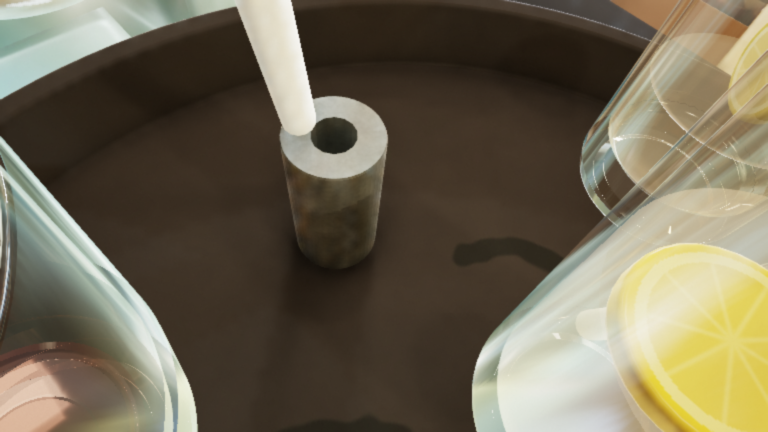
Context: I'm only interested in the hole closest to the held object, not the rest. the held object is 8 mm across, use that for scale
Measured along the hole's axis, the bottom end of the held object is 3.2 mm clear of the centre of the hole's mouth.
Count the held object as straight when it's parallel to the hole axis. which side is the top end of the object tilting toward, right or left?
left

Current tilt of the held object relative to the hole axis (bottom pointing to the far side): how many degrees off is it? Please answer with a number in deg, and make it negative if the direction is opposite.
15

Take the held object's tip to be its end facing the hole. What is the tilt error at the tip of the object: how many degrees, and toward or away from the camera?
15° away from the camera

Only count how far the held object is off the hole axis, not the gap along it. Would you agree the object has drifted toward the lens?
No

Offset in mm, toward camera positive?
-2.3 mm
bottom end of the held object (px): (298, 119)
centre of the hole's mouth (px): (334, 135)
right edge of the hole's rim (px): (357, 133)
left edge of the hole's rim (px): (309, 136)
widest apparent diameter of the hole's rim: 48 px
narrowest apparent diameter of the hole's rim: 37 px
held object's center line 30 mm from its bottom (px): (273, 36)
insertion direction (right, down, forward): [-0.08, 0.51, 0.86]
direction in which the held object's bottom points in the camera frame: [-0.04, 0.26, 0.96]
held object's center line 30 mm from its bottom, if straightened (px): (284, 1)
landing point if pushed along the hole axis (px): (299, 129)
